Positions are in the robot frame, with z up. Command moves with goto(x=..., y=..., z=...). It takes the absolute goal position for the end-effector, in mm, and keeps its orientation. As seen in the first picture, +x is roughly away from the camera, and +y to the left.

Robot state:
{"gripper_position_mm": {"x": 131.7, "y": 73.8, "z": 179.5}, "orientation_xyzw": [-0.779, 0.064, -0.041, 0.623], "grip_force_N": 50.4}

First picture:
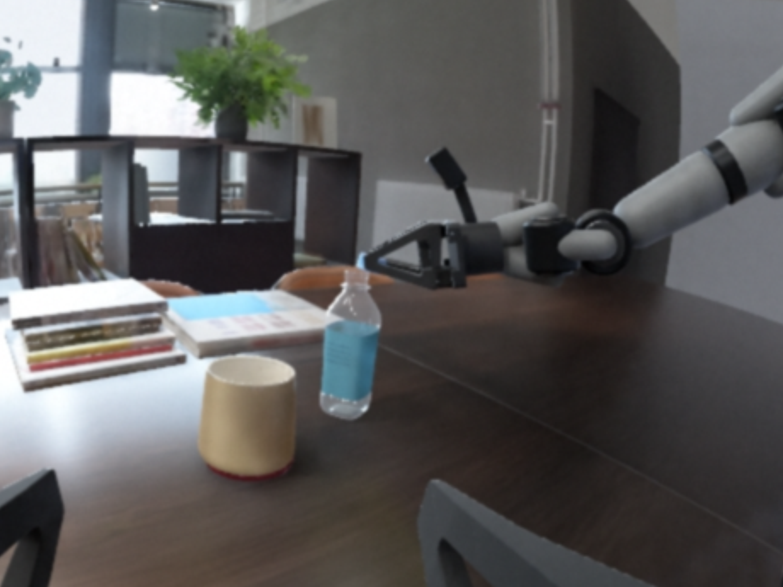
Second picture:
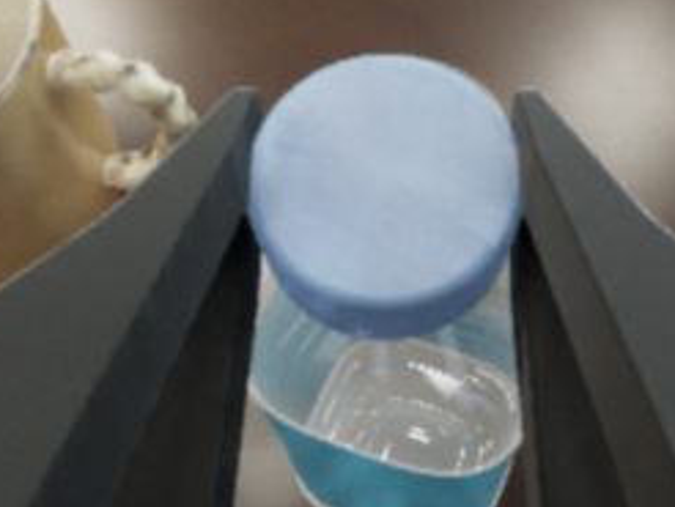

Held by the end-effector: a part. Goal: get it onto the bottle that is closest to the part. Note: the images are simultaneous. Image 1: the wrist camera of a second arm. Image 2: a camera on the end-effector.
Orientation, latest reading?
[-0.779, 0.064, -0.041, 0.623]

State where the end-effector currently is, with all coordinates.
{"x": 131.7, "y": 73.8, "z": 179.5}
